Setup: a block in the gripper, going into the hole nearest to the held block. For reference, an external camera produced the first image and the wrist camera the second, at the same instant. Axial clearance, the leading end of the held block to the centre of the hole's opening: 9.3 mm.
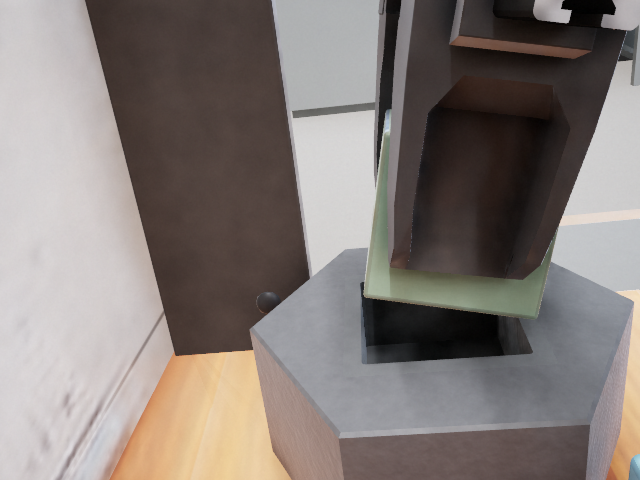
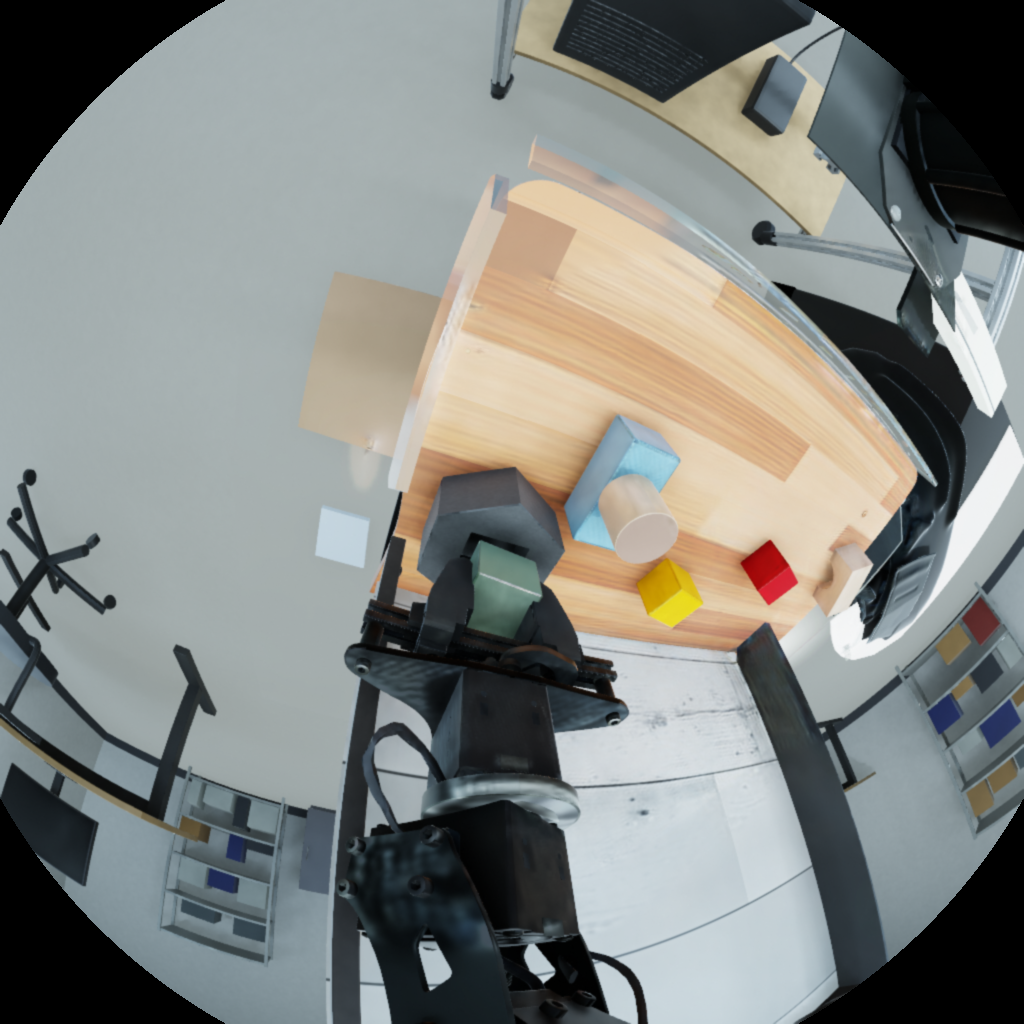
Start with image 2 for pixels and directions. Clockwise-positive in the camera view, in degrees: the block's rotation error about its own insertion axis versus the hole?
3.4°

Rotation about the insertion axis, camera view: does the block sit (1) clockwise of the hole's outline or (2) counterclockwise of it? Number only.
1

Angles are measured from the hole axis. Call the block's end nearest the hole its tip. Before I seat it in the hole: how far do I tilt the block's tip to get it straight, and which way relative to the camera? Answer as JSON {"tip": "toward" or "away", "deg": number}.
{"tip": "toward", "deg": 13.0}

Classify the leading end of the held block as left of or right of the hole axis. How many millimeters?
right, 2.4 mm

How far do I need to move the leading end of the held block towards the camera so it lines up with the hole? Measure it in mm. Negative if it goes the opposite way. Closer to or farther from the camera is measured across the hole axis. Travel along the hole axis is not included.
-0.3

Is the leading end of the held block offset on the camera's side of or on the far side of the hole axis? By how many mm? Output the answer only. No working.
camera's side, 0.3 mm

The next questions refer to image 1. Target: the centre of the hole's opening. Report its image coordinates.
(436, 313)

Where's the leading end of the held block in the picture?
(442, 277)

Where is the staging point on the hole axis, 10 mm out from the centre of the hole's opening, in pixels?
(434, 269)

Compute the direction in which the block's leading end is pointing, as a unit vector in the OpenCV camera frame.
[-0.09, 0.94, 0.34]

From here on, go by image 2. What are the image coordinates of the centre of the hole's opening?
(489, 562)

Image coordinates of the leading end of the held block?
(495, 574)

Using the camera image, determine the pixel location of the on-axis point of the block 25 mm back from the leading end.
(496, 606)

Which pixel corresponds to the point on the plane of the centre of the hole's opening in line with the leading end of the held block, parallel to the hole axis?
(494, 561)

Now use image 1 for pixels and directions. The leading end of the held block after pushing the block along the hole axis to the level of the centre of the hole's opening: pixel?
(444, 318)

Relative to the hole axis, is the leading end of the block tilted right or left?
left
